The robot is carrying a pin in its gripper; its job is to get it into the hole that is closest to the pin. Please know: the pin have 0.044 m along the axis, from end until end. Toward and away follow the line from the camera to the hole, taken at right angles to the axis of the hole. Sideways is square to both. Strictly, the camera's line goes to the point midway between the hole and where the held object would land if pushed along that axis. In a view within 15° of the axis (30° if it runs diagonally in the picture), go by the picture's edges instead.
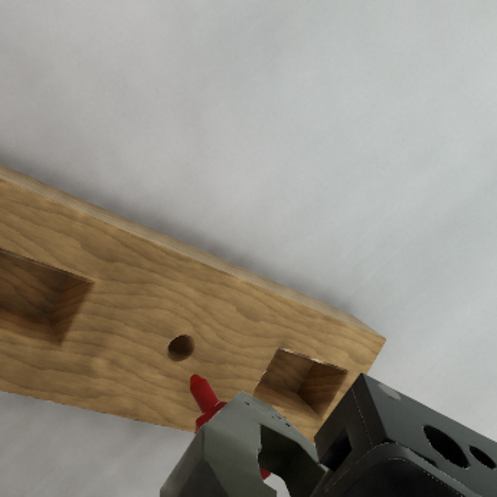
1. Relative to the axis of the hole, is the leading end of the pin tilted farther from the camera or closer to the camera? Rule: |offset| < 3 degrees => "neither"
closer
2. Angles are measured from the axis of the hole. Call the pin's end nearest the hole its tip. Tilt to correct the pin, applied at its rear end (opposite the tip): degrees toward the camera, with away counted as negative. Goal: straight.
6.6°
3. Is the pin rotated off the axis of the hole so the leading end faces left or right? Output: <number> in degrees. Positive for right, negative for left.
5.9
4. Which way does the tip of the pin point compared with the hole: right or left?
Right
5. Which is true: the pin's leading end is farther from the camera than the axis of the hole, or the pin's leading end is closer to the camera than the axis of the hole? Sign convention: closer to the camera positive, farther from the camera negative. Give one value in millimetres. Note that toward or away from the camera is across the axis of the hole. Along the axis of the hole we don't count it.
-4
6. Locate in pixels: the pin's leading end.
[194, 377]
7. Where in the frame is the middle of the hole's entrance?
[180, 348]
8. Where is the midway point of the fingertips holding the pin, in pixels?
[234, 433]
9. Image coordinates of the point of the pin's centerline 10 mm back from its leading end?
[204, 396]
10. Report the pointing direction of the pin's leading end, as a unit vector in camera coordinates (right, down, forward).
[-0.42, -0.50, 0.76]
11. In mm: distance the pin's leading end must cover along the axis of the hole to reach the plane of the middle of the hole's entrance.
13 mm
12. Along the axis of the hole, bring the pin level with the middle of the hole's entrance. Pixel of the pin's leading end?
[179, 358]
